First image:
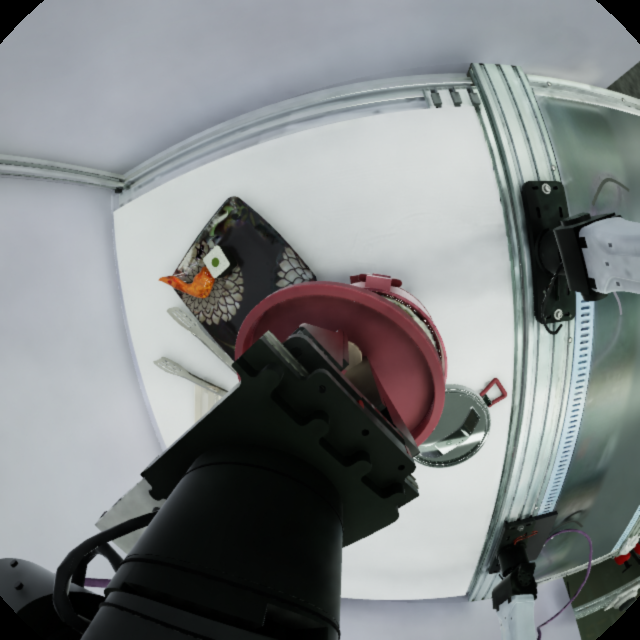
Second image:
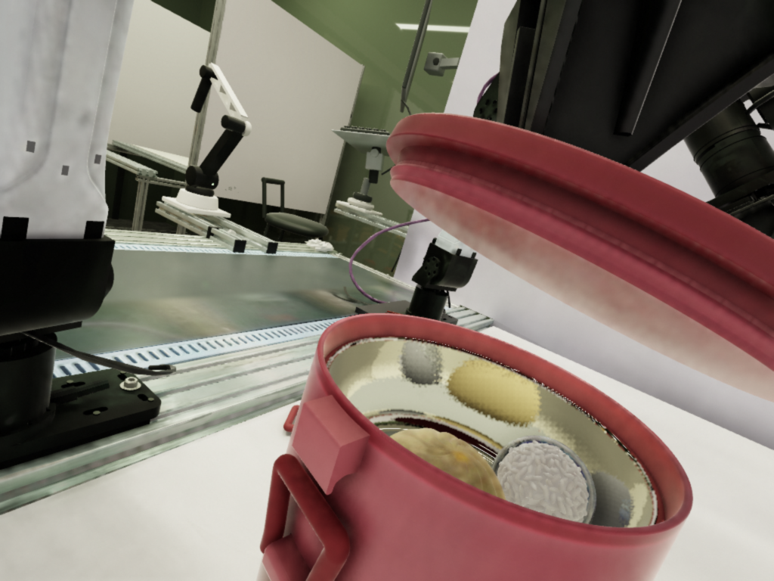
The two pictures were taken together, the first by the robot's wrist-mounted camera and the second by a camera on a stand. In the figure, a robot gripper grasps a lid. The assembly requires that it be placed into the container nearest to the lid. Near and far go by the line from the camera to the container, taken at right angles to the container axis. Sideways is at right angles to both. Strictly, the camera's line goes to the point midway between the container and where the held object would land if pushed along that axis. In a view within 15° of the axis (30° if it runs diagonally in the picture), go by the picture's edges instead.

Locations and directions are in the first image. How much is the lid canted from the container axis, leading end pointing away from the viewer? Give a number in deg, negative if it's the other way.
-15

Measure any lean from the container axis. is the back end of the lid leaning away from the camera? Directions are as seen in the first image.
yes

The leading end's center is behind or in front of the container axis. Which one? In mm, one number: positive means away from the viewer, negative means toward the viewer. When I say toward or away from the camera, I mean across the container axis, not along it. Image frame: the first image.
-7.5

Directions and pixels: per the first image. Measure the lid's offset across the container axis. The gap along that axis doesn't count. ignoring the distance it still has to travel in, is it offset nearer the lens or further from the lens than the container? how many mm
nearer the lens, 7.5 mm

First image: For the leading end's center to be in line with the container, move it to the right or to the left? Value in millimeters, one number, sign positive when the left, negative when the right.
-17.1

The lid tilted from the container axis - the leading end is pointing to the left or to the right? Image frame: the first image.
Right
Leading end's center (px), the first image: [336, 379]
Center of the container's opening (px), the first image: [363, 372]
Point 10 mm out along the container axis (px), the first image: [362, 377]
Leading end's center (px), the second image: [558, 284]
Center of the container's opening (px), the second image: [490, 383]
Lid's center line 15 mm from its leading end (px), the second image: [582, 245]
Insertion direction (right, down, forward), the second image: [-0.29, 0.93, 0.24]
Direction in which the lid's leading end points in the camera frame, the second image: [-0.51, 0.85, 0.12]
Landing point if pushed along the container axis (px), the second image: [506, 408]
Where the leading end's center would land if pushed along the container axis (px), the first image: [347, 357]
